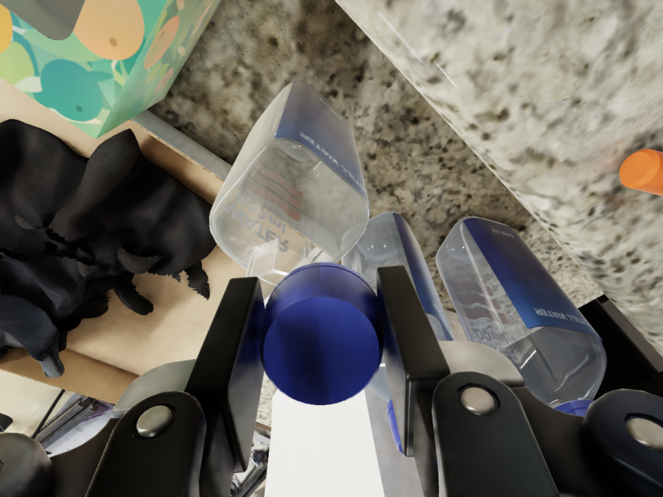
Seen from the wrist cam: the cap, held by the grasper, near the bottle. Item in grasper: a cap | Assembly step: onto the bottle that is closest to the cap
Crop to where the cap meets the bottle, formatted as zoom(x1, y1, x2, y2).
zoom(180, 140, 480, 440)
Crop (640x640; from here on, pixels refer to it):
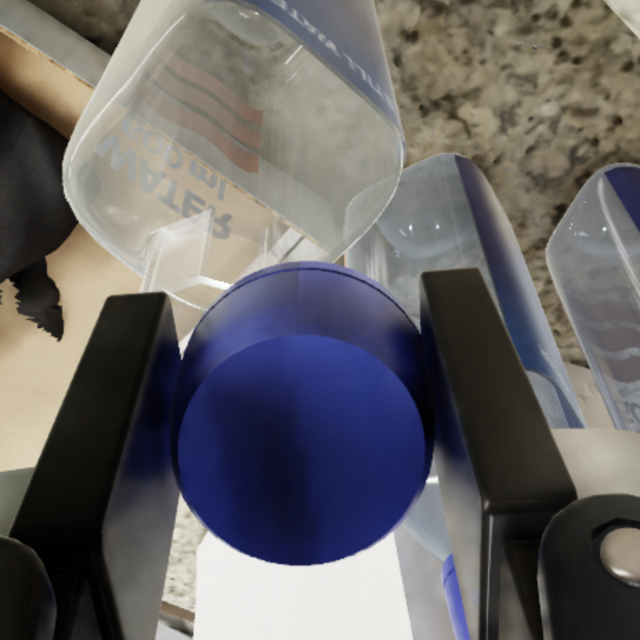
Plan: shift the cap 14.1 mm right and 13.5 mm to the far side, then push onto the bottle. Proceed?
Not yet. That move goes the wrong way. Swing the cap's back end 4° right and 27° to the far side, pivoting on its leading end. Move the cap 14.1 mm left and 13.5 mm to the far side. Then slide it straight on.
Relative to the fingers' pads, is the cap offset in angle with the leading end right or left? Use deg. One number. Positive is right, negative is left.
1
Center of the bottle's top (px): (209, 338)
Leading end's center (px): (305, 378)
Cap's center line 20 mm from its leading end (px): (300, 447)
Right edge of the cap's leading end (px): (427, 388)
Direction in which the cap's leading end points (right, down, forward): [0.00, -0.16, 0.99]
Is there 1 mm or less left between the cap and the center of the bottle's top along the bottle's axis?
No
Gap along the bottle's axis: 19.3 mm
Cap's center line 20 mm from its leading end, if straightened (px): (305, 518)
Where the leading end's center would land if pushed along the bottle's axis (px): (305, 280)
